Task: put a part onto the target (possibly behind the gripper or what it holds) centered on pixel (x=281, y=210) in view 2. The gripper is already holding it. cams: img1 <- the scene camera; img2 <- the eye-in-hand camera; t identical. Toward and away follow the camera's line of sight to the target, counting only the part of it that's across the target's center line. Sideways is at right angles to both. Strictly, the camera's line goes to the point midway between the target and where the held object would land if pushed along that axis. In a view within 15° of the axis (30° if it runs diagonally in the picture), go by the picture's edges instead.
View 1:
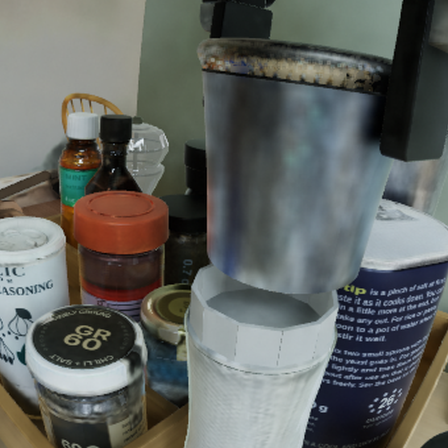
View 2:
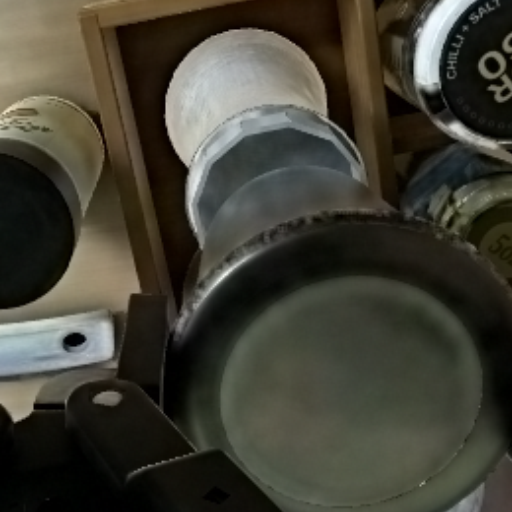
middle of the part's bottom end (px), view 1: (283, 256)
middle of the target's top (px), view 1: (266, 288)
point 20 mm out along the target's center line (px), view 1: (274, 225)
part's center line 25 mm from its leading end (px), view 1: (295, 179)
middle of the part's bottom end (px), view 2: (300, 261)
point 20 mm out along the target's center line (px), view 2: (291, 236)
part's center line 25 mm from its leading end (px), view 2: (316, 304)
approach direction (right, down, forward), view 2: [-0.01, -0.30, 0.95]
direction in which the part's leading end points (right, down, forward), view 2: [-0.02, -0.32, 0.95]
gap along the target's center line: 6 mm
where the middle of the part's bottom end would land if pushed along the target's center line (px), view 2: (297, 253)
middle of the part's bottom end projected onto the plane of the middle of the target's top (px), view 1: (281, 272)
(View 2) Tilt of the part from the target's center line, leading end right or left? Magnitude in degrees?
0°
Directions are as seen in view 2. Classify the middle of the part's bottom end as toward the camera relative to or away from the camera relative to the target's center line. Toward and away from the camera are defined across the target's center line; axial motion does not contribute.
away
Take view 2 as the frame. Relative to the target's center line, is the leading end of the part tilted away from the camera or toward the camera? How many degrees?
1° toward
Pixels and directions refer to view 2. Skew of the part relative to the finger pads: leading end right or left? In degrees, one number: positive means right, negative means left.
0
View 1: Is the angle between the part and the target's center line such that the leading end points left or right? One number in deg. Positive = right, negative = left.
0
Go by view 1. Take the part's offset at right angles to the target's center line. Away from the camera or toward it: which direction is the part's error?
Away from the camera.
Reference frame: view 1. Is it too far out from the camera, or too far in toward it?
Too far out from the camera, 11 mm.
